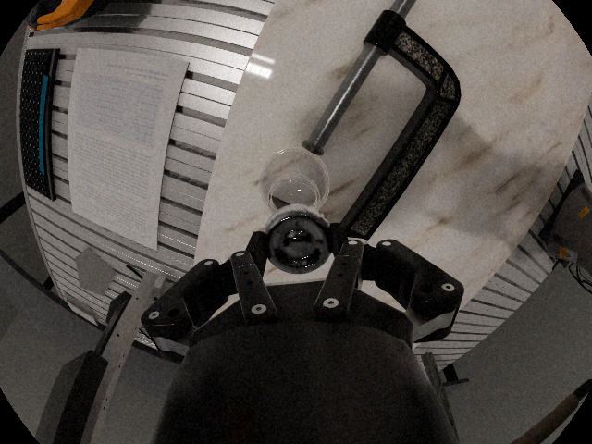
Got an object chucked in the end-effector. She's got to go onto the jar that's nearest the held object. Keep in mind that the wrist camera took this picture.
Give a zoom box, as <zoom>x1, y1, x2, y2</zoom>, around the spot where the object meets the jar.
<zoom>230, 140, 370, 280</zoom>
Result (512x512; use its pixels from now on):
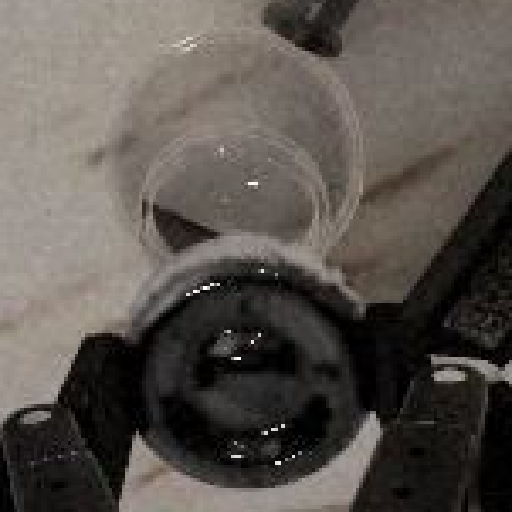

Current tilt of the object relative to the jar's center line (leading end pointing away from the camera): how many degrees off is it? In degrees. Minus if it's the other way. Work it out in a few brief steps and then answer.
If it were straight, the object would be seen about 36° from end-on
It's seen about 23° from end-on
Its tail end leans 36 - 23 = 13° closer to the camera, so its leading end points farther from the camera
Final answer: 13

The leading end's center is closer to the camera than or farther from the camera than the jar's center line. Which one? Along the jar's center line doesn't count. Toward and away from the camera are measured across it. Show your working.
Leading end at x=248, y=354, jar at x=232, y=234
Gap along the axis ≈ 40.6 mm
Pushed straight on, it lands at x=246, y=260
Its miss has a component of 25.6 px farther from the camera
Scale that way ≈ 3.53 px/mm
Offset = 25.6 / 3.53 = 7.3 mm
Final answer: Farther

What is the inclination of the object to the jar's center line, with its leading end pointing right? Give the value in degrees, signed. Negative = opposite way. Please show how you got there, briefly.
Leading end at x=248, y=354
10 mm back along its center line: x=247, y=373
If it were straight, that would be at x=248, y=383
The difference has a component of 0.8 px left
At about 5.03 px/mm, that's 0.8 / 5.03 = 0.2 mm
Its tail end leans asin(0.2 / 10) = 1° that way, so its leading end points right
Final answer: 1
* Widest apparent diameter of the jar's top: 194 px
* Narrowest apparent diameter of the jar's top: 168 px
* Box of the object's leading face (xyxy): [123, 232, 373, 463]
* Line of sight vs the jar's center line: 28 degrees
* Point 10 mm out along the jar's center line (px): x=232, y=254
